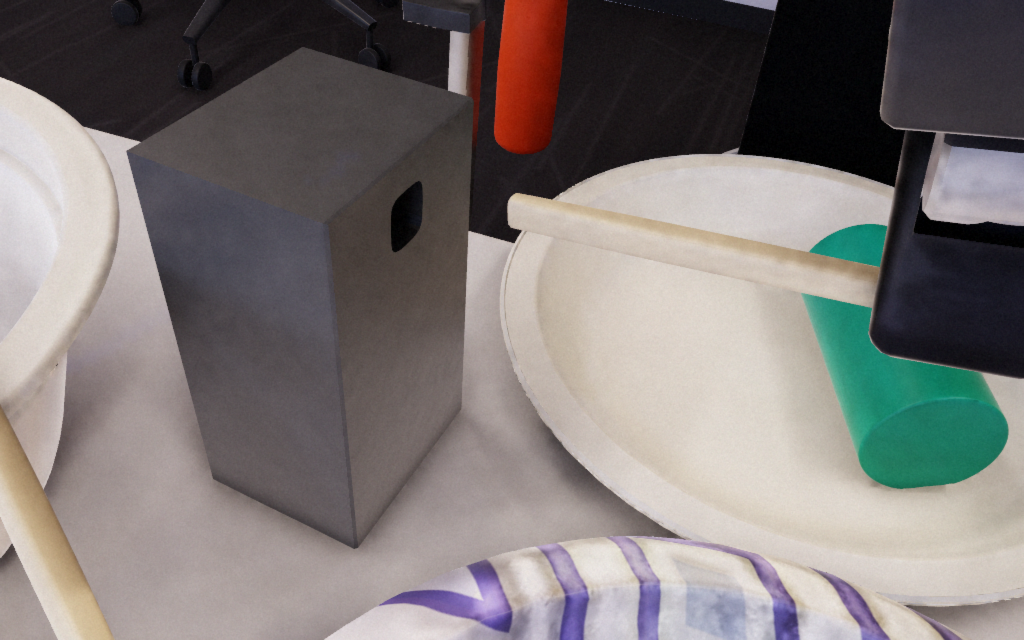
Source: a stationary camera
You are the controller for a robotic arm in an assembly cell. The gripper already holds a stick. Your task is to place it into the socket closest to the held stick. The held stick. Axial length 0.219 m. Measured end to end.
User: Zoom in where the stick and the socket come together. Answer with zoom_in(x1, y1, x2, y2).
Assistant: zoom_in(330, 0, 680, 350)
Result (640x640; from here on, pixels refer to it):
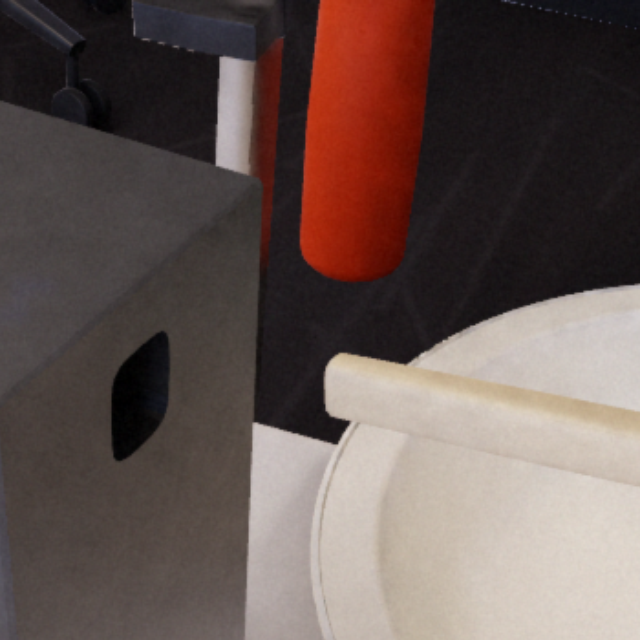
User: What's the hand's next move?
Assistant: Tilt the stick's rear end 6.0° down in the image, pivoting on its leading end. Move the stick 6 mm down in the image. Then slide it straight in.
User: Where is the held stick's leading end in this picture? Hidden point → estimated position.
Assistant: (331, 383)
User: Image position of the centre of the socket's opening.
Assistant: (141, 396)
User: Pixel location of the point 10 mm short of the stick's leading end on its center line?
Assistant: (441, 407)
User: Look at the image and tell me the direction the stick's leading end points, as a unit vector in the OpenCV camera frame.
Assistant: [-0.91, -0.24, 0.33]
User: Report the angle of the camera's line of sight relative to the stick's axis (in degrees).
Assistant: 69.0
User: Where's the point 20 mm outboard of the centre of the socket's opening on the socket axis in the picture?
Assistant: (343, 468)
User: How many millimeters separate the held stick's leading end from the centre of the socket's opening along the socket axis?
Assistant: 16 mm
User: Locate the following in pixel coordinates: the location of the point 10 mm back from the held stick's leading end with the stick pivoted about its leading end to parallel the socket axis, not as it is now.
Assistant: (438, 419)
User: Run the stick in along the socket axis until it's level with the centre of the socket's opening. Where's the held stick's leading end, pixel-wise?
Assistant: (166, 327)
